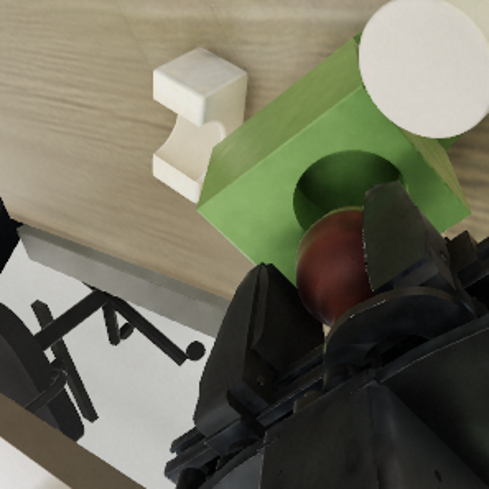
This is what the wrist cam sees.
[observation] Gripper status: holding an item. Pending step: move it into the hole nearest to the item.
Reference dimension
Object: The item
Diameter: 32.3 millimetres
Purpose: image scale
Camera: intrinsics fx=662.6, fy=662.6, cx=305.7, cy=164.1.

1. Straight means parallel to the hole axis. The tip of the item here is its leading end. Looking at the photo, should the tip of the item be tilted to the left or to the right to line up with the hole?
To the left.
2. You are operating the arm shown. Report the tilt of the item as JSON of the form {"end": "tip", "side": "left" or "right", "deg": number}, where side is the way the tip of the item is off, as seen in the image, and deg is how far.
{"end": "tip", "side": "right", "deg": 3.0}
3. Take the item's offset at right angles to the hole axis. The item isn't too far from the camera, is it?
Yes, it is.
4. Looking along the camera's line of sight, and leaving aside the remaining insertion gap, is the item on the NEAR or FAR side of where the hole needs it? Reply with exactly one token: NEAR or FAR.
FAR
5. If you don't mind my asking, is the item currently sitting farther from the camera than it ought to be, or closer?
farther
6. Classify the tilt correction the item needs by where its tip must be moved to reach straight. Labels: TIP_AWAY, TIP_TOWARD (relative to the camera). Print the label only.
TIP_TOWARD
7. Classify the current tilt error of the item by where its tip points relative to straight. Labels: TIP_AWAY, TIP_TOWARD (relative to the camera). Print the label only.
TIP_AWAY
